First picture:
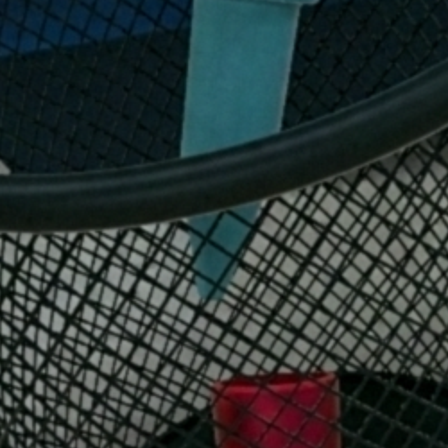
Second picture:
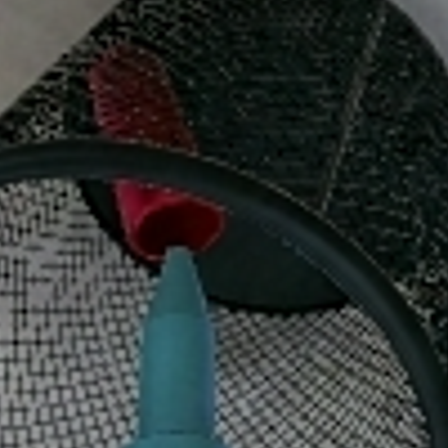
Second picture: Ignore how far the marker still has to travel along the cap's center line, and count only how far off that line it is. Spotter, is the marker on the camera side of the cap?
Yes
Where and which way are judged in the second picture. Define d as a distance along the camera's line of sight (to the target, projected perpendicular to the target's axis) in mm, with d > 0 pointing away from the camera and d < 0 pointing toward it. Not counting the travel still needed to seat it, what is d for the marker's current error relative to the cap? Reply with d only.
-9
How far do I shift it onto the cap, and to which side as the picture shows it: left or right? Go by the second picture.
1 mm to the right
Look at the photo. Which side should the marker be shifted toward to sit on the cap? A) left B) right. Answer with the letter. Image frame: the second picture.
B
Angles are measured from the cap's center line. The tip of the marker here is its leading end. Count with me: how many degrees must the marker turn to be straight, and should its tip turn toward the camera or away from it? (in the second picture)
5 degrees, away from the camera.
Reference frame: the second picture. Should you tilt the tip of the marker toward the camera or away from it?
away
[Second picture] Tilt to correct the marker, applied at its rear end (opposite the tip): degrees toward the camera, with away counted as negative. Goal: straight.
5°
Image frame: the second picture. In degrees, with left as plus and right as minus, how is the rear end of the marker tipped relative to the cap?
+15°
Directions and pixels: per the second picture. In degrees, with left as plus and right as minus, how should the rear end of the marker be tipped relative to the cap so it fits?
-15°
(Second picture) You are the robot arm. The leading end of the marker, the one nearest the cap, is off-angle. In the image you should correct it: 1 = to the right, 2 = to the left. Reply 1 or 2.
2
